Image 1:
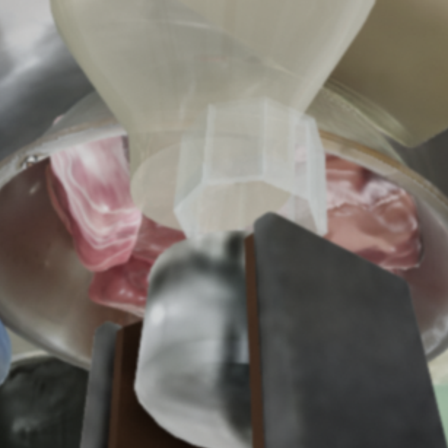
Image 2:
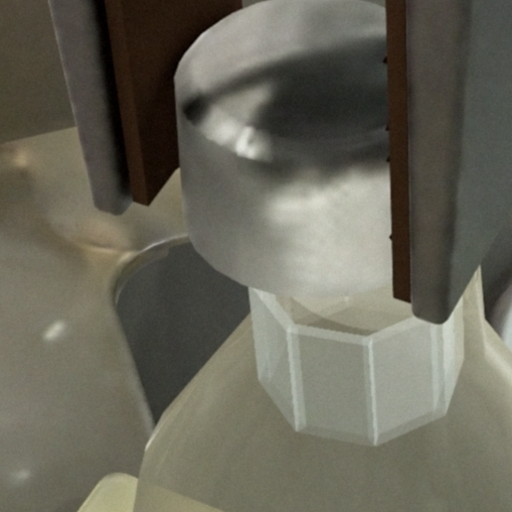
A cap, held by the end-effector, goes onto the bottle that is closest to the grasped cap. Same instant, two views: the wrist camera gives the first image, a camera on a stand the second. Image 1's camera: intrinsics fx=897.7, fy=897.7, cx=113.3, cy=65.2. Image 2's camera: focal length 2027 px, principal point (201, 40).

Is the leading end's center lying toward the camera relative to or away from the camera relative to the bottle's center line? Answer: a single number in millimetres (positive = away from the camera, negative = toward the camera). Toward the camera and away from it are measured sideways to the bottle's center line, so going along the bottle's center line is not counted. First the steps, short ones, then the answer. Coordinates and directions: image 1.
Image 1: leading end at (244, 290), bottle at (250, 222)
Image 2: leading end at (315, 206), bottle at (355, 269)
Let g be the gap along the axis, d the offset away from image 1's camera, and s the offset to the right in image 1
s ≈ -0.5 mm
In image 1 it looks 10.6 mm out along the axis: 0.81 g + 0.59 d = 10.6
In image 2 it looks -4.1 mm across the axis (right is positive): -0.98 d + 0.21 s = -4.1
Solving: g = 10.1 mm, d = 4.1 mm
So: +4.1
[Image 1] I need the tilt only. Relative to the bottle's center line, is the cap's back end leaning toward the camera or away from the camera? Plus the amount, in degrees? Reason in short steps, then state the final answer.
If it were straight, the cap would be seen about 58° from end-on
It's seen about 56° from end-on
Its back end leans 58 - 56 = 2° toward the camera, so its leading end points away from the camera
So: toward, 2°
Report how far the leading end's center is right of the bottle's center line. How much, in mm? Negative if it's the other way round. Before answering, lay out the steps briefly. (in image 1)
Leading end at (244, 290), bottle at (250, 222)
Gap along the axis ≈ 10.1 mm
Pushed straight on, it lands at (246, 236)
Its miss has a component of 3.3 px left
Scale that way ≈ 6.24 px/mm
Offset = 3.3 / 6.24 = 0.5 mm
So: -0.5
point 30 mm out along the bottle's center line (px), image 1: (243, 400)
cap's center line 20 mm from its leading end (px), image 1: (238, 411)
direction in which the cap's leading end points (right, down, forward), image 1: [0.14, -0.66, 0.73]
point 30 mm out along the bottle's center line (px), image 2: (344, 61)
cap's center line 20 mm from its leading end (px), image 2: (313, 63)
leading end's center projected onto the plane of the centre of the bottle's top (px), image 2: (319, 273)
